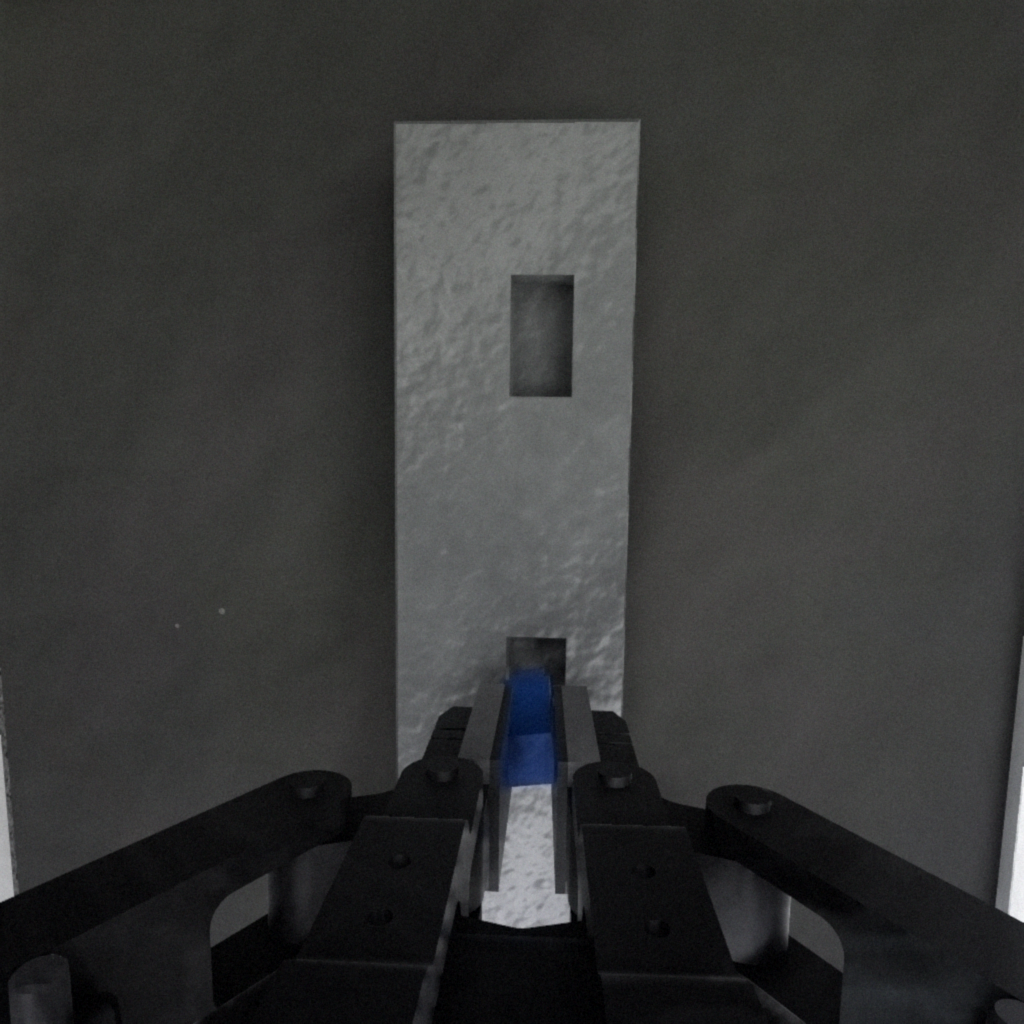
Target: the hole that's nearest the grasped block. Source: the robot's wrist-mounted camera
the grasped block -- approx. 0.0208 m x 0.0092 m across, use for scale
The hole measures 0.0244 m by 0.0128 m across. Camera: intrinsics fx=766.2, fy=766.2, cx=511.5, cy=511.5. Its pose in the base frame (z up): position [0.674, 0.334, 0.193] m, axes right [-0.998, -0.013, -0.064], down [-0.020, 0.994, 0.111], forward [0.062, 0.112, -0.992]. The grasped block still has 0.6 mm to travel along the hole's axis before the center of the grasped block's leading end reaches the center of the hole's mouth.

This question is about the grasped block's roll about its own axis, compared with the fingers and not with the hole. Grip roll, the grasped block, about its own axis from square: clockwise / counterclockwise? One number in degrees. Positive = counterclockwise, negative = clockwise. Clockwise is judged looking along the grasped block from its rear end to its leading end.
+7
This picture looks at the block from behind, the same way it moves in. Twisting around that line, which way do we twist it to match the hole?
Clockwise.
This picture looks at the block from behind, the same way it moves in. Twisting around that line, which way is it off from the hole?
Counterclockwise.
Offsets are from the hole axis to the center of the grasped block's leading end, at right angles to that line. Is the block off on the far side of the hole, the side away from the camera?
Yes
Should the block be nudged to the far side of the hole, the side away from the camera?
No
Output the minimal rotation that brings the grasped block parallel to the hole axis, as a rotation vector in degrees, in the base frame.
[-1, 1, 0]
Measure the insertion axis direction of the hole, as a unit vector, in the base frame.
[0.00, 0.00, -1.00]
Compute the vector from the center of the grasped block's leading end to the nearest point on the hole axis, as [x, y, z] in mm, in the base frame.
[-0.4, -3.6, 0.0]
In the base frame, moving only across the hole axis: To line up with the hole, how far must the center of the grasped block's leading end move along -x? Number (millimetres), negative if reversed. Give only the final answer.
0
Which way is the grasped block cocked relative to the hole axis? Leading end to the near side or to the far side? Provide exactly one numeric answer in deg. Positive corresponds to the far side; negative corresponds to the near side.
+1
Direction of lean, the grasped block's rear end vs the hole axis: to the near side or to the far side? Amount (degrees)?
Near side, 1°
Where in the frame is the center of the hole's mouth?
(535, 692)
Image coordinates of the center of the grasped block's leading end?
(533, 710)
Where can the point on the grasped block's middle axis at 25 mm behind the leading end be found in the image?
(530, 759)
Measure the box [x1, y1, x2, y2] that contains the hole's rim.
[504, 636, 566, 748]
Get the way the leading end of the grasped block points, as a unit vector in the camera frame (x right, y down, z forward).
[0.05, -0.10, 0.99]
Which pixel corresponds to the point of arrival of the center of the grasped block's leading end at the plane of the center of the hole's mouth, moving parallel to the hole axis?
(533, 709)
